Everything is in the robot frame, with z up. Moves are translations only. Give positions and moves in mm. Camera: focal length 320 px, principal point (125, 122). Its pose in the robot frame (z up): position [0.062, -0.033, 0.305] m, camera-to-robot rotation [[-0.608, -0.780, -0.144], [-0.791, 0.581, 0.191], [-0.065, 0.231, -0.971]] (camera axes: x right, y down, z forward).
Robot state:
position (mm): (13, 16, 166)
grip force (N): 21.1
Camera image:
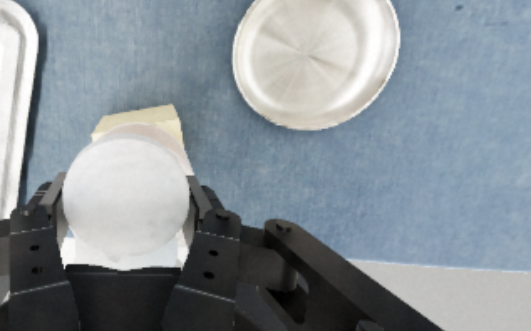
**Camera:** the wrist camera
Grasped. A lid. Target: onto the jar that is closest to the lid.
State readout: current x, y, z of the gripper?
(13, 16, 166)

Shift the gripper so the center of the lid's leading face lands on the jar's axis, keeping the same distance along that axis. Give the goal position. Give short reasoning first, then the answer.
Now at (13, 16, 166)
Move by (-24, 19, 0)
x: 13 - 24 = -11
y: 16 + 19 = 35
z: 166 + 0 = 166
Answer: (-11, 35, 166)

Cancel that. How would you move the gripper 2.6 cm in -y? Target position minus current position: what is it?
(0, -26, 0)
